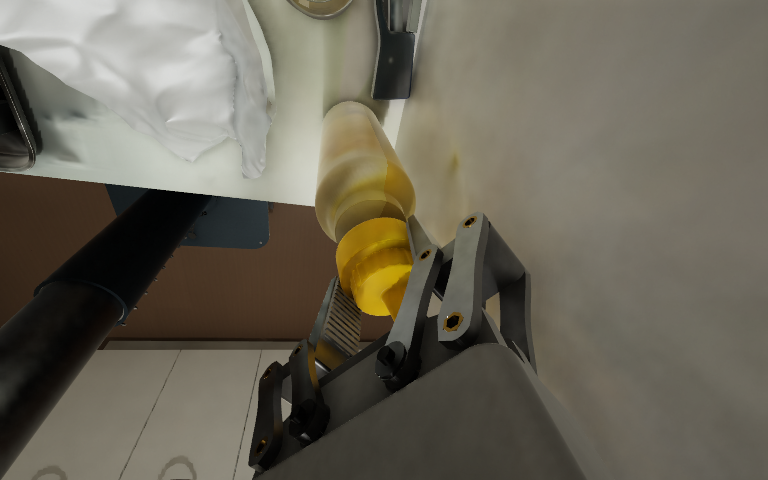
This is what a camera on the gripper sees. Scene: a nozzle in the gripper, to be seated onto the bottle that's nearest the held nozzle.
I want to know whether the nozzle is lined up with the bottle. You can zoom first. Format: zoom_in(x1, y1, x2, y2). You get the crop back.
zoom_in(270, 160, 450, 340)
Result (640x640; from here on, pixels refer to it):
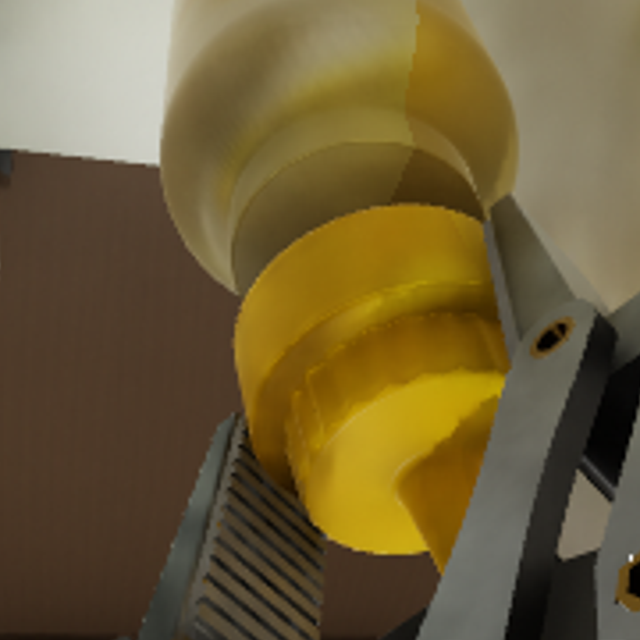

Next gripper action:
Swing the nozzle's tail end 6° to the left and 5° nearer to the camera, pivoting on its leading end. Shift the nozzle 1.3 mm to the left and 3.8 mm nearer to the camera. Then guide it straight on.
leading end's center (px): [383, 327]
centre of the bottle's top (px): [362, 257]
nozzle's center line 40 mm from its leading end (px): [447, 500]
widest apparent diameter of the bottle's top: 261 px
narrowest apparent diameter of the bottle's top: 216 px
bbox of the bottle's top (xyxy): [230, 141, 491, 359]
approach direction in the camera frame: [-0.14, -0.57, 0.81]
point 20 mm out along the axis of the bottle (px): [374, 320]
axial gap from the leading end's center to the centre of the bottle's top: 17.6 mm
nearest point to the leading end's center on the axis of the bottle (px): [373, 312]
